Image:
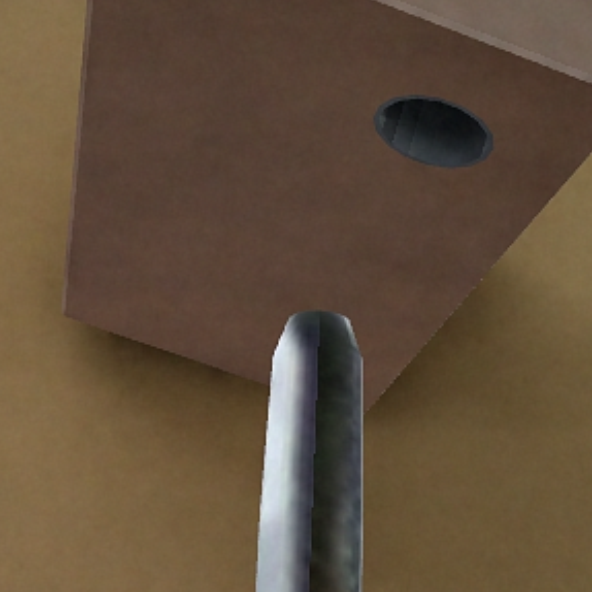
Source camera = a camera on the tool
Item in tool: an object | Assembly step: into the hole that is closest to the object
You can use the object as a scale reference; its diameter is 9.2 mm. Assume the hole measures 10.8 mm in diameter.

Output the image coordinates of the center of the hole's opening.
(433, 132)
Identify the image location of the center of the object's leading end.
(319, 318)
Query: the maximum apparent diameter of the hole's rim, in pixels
112 px
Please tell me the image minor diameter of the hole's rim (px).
61 px
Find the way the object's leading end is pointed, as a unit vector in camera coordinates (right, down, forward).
[0.03, -0.96, 0.29]
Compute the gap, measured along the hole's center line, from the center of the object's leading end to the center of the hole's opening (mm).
21.2 mm
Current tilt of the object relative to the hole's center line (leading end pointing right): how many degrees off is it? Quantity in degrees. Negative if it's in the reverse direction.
-13.2
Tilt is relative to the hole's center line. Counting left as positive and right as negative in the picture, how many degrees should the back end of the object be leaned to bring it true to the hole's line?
13.2°
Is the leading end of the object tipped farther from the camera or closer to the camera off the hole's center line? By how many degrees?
farther, 1.4°
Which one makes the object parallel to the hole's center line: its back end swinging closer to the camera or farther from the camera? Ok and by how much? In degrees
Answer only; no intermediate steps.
farther, 1.4°
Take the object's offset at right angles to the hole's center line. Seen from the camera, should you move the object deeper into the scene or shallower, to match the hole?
Shallower
